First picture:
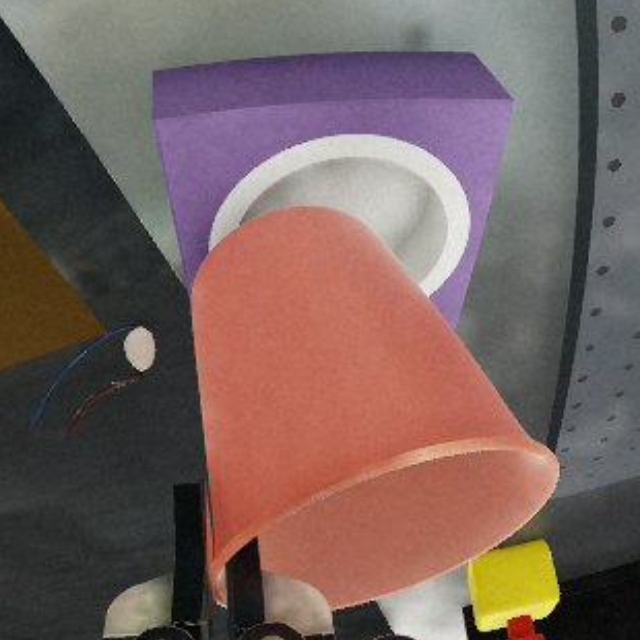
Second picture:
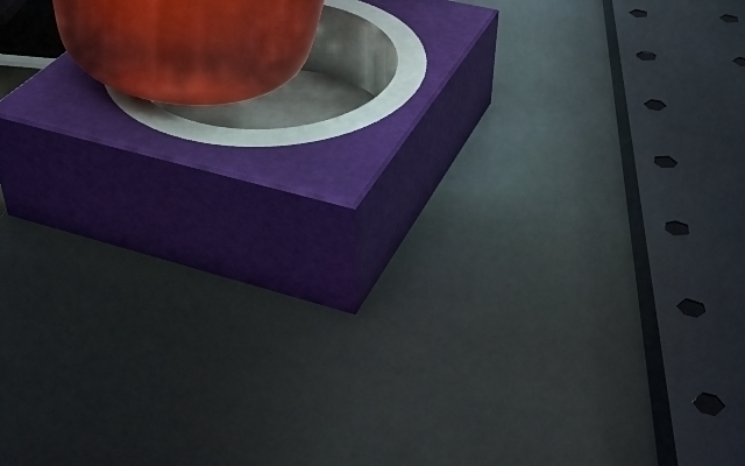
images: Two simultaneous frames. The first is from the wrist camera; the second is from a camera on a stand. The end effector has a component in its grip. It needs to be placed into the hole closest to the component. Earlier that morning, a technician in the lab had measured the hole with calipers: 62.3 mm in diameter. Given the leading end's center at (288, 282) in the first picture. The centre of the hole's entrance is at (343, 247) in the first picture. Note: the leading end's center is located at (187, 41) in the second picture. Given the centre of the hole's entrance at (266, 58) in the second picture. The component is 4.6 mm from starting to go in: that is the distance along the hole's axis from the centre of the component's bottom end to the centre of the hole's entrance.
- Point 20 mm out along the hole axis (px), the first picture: (358, 297)
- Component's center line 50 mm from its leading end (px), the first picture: (345, 424)
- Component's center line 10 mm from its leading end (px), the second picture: (188, 2)
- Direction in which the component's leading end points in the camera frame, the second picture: [-0.15, 0.76, 0.63]
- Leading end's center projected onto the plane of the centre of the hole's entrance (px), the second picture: (188, 58)
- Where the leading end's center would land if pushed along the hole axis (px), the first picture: (286, 270)
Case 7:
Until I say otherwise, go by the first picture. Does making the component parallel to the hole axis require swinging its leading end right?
Yes
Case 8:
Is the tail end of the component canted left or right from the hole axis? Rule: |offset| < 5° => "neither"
Right
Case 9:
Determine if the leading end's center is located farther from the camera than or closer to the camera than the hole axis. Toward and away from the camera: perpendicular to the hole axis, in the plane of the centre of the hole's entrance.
Farther
